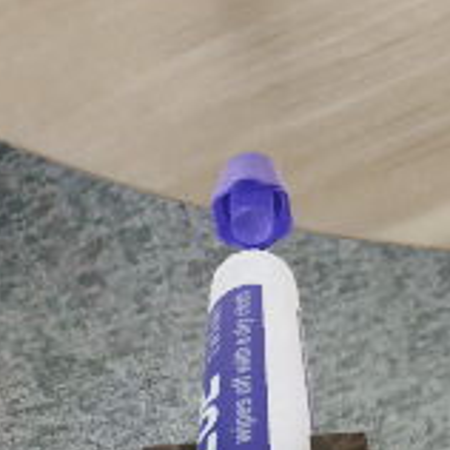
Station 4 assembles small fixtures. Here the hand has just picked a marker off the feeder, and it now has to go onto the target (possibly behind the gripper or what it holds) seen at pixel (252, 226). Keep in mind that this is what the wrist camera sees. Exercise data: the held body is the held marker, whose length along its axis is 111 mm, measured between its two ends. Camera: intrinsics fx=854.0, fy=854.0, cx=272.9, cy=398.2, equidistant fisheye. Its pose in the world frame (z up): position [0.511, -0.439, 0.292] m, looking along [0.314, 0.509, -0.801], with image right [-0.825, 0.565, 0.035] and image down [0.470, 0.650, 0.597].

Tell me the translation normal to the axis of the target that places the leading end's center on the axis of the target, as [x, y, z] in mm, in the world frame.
[-1.4, -1.8, 0.0]
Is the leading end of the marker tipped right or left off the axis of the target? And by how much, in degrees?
0°
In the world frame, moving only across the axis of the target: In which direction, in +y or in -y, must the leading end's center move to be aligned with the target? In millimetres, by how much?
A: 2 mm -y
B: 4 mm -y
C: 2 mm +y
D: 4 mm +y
A
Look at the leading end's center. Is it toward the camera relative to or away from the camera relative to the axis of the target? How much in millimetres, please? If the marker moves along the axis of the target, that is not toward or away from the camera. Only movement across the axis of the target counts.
Away, 2 mm
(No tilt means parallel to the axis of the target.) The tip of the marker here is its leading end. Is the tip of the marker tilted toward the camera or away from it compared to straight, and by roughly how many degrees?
Away from the camera, 5°
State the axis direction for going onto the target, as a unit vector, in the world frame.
[0.00, 0.00, -1.00]
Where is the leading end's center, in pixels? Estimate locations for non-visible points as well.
(253,288)
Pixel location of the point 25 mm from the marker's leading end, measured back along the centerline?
(255,345)
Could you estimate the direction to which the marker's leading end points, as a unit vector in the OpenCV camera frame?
[-0.03, -0.52, 0.85]
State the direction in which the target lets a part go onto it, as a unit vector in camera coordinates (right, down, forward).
[-0.04, -0.60, 0.80]
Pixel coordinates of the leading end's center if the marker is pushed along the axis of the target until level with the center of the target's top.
(251,235)
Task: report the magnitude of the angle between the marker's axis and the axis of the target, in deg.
5°
